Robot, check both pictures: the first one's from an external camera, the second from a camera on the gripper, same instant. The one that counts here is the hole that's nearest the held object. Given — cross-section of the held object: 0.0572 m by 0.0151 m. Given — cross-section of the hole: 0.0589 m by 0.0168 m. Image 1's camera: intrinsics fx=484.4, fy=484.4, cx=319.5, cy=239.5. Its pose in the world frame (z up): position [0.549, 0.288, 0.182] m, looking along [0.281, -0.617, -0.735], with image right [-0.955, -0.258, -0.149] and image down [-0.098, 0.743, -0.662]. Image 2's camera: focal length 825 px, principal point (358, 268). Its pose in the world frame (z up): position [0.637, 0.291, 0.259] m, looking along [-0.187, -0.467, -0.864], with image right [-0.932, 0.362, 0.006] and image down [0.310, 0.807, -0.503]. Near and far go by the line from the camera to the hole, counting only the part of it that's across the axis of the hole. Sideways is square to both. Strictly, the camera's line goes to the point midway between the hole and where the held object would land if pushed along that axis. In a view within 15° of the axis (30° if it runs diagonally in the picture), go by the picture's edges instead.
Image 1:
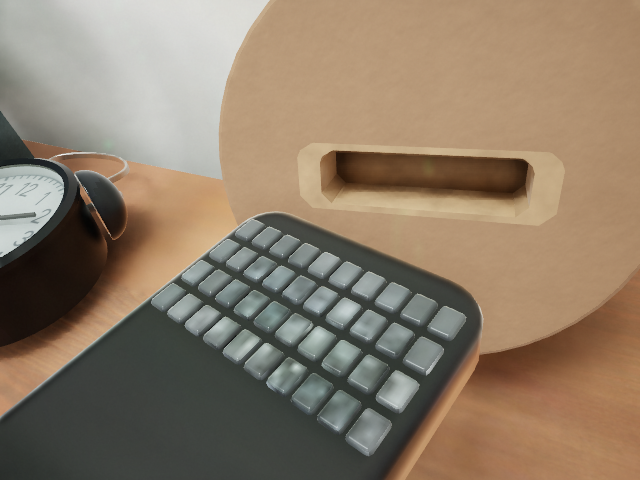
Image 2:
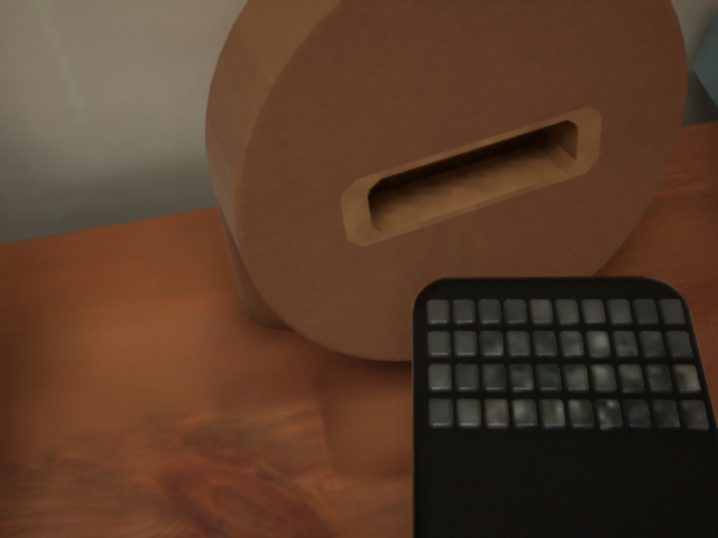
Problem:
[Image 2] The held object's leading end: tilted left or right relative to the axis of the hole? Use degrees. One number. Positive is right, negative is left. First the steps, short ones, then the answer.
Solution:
Leading end at (543, 288)
50 mm back along its center line: (569, 515)
If it were straight, that would be at (689, 461)
The difference has a component of 129.2 px left
At about 5.63 px/mm, that's 129.2 / 5.63 = 22.9 mm
Its rear end leans asin(22.9 / 50) = 27° that way, so its leading end points right
So: 27
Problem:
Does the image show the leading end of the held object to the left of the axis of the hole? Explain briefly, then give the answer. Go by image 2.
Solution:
Leading end at (543, 288), hole at (476, 176)
Gap along the axis ≈ 43.8 mm
Pushed straight in, it lands at (456, 186)
Its miss has a component of 21.2 px left
Scale that way ≈ 3.95 px/mm
Offset = 21.2 / 3.95 = 5.4 mm
So: Yes
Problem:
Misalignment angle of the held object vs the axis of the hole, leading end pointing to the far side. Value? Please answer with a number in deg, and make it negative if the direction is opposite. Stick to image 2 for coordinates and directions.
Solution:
0
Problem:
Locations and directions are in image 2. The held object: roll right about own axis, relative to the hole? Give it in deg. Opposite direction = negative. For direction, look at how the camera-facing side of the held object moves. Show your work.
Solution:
Across its leading end, its midline runs from (429, 288) to (658, 288)
Matched to the hole, that would run from (429, 290) to (659, 286)
So it's rolled about 2° right
So: 2
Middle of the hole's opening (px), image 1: (419, 182)
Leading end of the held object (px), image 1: (367, 261)
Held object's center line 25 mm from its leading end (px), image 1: (290, 343)
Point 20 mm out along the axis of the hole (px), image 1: (410, 212)
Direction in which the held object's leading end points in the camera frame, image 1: [0.62, -0.58, 0.52]
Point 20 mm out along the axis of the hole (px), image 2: (513, 218)
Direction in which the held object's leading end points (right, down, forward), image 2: [0.03, -0.82, 0.58]
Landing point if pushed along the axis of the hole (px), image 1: (400, 185)
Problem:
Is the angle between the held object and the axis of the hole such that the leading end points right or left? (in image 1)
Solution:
Right
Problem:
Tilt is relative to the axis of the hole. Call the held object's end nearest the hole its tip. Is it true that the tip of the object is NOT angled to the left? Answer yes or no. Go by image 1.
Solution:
yes
